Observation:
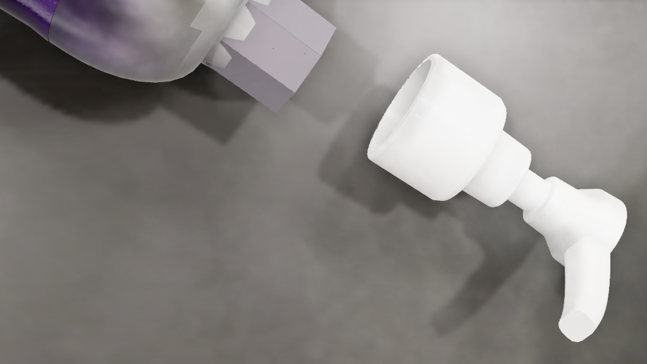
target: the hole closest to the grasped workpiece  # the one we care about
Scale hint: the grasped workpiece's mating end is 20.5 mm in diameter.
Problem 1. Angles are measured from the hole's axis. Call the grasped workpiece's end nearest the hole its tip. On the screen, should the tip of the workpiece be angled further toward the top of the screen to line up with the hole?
Yes

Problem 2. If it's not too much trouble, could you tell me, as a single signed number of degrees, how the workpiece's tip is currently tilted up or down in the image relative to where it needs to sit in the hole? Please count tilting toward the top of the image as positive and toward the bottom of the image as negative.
-2.8°

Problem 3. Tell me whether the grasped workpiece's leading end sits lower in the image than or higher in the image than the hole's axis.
Lower

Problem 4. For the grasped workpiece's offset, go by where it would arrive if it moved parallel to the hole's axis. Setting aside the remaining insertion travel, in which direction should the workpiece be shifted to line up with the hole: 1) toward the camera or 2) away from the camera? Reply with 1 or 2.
2

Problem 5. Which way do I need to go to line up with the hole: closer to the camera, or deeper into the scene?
Deeper into the scene.

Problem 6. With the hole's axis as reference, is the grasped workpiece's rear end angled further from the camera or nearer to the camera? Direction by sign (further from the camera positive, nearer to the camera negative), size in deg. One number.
-4.5

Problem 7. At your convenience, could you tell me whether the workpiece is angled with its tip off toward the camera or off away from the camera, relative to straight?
Away
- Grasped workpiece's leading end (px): (304,68)
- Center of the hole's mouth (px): (400,105)
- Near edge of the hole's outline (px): (408,109)
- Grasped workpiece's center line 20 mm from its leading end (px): (219,6)
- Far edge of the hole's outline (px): (393,101)
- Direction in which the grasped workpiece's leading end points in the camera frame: [0.78, 0.53, 0.33]
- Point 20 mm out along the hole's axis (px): (321,53)
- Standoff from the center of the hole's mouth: 21.5 mm
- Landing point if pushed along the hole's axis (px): (393,126)
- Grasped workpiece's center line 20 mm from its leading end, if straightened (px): (216,10)
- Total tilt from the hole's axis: 5.3 degrees
